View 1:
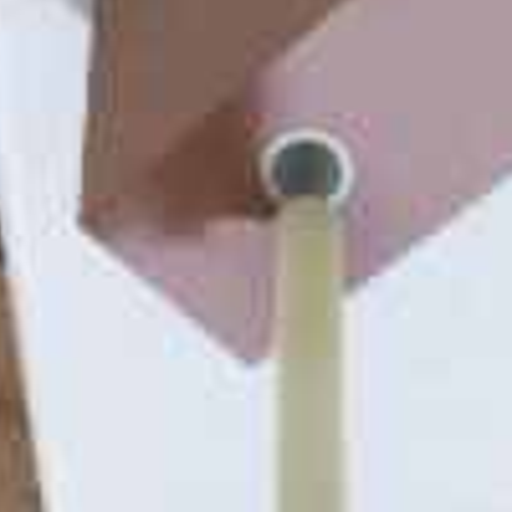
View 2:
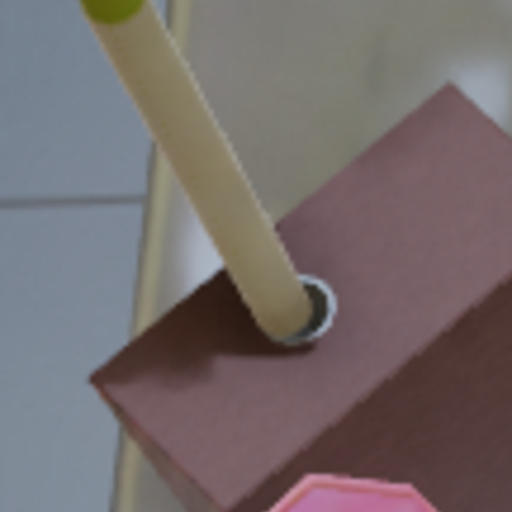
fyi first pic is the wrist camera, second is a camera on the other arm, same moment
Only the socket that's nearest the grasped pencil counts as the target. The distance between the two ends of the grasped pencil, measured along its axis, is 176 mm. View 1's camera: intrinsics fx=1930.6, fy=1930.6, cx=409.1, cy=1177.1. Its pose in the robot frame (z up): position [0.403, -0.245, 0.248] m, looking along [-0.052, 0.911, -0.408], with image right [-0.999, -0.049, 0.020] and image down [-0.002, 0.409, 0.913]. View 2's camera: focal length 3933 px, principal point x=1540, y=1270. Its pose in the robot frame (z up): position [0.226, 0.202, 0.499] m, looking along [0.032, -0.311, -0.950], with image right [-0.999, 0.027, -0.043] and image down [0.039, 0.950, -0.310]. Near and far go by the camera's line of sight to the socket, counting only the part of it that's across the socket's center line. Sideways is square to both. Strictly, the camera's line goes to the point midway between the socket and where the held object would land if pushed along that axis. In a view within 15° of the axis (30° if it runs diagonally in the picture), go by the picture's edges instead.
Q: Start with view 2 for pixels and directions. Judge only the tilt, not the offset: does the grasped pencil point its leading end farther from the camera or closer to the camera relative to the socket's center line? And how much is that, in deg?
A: closer, 3°
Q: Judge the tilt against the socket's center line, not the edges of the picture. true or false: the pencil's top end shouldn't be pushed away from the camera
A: true
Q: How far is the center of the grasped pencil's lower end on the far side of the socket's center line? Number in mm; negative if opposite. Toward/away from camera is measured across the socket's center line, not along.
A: -2.9
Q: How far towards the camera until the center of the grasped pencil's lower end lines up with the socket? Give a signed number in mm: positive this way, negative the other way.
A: -2.9
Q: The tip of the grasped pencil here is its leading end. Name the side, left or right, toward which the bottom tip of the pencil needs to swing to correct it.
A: right
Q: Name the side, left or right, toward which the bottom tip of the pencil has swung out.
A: left
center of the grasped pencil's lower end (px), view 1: x=308, y=216
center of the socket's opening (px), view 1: x=306, y=172
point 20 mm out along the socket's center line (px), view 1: x=306, y=297
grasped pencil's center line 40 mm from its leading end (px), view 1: x=311, y=455
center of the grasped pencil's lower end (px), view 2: x=288, y=319
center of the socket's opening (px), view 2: x=296, y=310
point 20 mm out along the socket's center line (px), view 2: x=243, y=225
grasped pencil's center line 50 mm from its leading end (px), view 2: x=151, y=69
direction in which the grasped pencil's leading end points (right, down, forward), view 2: [0.03, 0.38, 0.93]
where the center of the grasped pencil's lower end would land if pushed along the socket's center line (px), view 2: x=296, y=331
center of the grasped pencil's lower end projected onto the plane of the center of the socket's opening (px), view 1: x=308, y=197
